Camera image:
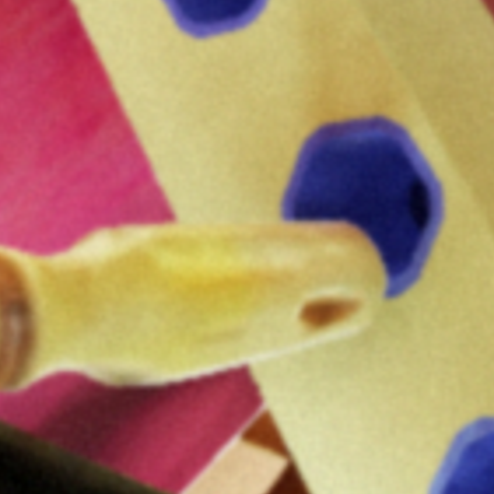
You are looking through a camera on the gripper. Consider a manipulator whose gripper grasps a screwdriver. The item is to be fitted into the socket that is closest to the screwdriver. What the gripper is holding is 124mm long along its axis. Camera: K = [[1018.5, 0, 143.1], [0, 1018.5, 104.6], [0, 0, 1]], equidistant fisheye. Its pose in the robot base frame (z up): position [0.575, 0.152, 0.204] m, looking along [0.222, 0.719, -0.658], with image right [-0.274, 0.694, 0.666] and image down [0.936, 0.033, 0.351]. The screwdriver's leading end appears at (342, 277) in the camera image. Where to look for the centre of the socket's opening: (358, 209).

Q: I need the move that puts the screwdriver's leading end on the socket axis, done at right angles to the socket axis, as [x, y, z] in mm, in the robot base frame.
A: [-9.2, 0.0, -4.2]
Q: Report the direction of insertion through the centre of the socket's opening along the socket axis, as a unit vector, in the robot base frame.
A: [0.00, 1.00, 0.00]
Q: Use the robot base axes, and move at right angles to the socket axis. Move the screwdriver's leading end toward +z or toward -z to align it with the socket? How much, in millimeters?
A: -z, 4.2 mm
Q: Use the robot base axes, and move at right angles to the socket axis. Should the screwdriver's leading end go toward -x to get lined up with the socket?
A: yes
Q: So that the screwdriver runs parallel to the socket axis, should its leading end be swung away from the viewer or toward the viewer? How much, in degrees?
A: away, 2 degrees
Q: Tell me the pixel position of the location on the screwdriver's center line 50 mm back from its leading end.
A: (93, 309)
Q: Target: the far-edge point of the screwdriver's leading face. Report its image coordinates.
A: (298, 282)
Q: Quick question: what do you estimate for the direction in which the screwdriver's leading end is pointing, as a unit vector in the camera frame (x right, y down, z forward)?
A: [0.72, 0.05, 0.69]
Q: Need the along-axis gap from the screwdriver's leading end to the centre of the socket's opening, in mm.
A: 5.0 mm
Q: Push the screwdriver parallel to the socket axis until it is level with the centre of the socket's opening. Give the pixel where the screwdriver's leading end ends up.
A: (360, 274)
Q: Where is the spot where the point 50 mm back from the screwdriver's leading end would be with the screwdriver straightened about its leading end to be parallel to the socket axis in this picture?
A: (104, 318)
